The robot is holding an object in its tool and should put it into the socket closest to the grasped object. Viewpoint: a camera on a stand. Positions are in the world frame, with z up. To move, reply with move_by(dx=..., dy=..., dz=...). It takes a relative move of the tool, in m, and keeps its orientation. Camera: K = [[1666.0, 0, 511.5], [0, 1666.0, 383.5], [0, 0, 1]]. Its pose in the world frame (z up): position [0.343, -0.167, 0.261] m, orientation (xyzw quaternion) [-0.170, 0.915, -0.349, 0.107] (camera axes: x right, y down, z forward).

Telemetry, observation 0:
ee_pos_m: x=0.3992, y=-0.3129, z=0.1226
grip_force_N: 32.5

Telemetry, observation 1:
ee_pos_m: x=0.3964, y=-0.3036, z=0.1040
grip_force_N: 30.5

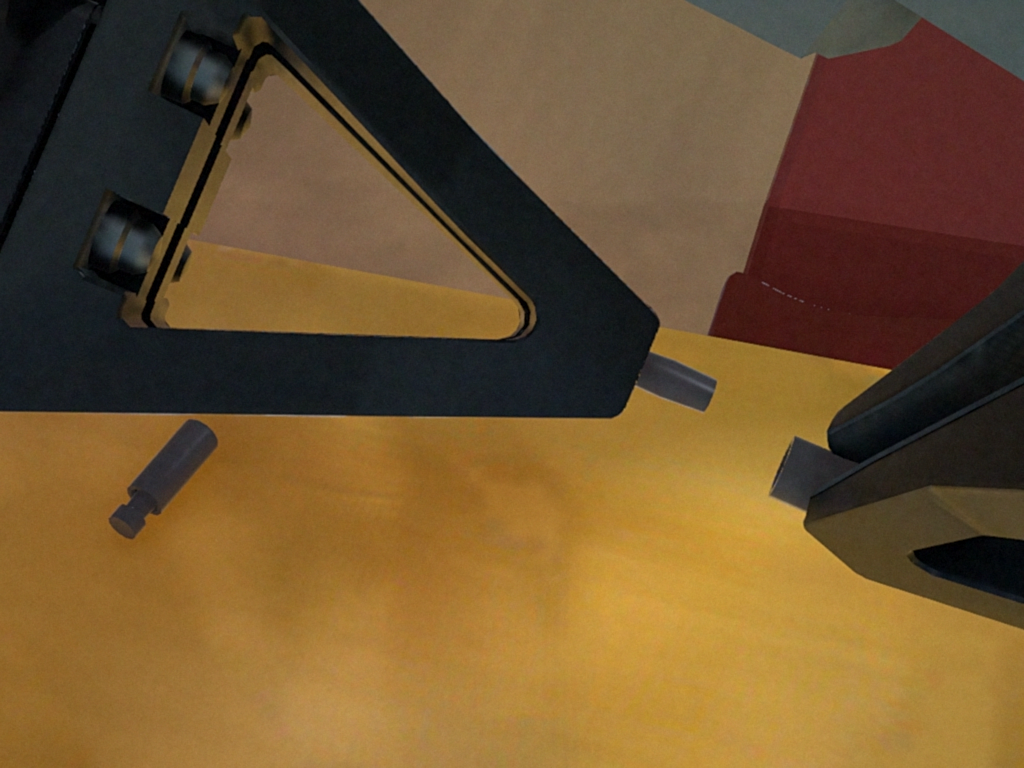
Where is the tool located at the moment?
x=0.3964, y=-0.3036, z=0.1040

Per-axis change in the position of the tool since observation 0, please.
x=-0.0028, y=0.0093, z=-0.0186
